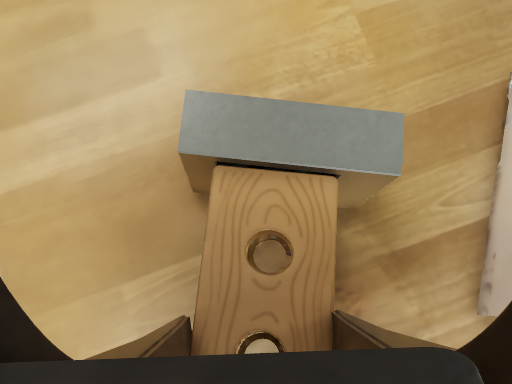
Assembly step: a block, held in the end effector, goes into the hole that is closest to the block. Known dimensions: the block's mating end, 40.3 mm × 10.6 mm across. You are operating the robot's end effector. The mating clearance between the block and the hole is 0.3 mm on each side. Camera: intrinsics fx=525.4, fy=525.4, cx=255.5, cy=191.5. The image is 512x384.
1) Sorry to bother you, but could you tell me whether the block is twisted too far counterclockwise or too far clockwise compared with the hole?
Counterclockwise

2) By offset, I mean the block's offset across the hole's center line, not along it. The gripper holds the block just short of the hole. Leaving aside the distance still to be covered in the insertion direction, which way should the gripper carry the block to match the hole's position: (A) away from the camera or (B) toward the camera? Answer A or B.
A

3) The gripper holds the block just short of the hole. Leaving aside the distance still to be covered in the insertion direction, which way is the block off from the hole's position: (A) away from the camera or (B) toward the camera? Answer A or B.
B

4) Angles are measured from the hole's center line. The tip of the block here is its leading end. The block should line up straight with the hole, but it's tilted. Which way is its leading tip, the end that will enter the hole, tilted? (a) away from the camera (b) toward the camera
a

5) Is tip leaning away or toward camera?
away

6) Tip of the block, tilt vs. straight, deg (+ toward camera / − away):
-7°
